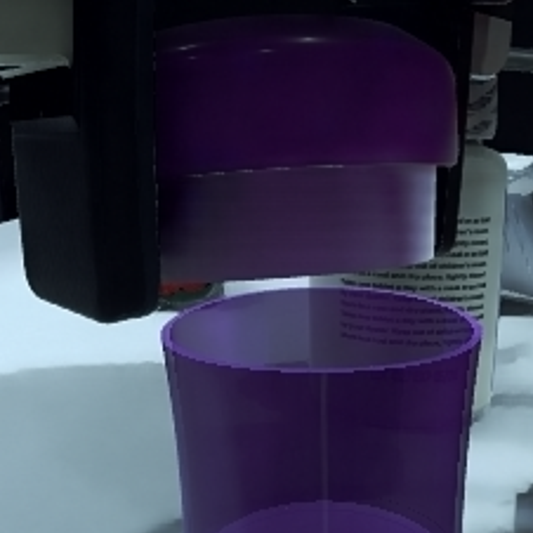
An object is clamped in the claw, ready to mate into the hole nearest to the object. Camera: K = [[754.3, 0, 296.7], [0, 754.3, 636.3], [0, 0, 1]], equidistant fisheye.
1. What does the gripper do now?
Tilt the object's top 3.8 degrees towards the camera, pivoting on its bottom. Move the object 6 mm right and 5 mm away from the camera. Then push it straight in.
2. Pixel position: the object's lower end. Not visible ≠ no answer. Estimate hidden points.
[273, 257]
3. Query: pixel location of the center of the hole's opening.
[321, 321]
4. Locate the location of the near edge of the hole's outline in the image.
[327, 369]
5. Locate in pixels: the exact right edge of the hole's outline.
[470, 322]
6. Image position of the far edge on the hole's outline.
[317, 288]
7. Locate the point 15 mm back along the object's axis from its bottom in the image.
[265, 142]
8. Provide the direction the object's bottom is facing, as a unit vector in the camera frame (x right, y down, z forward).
[0.06, 0.81, 0.58]
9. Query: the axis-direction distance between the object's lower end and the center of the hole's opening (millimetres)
10
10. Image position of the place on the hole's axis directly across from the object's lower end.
[320, 249]
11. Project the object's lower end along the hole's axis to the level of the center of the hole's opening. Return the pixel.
[276, 331]
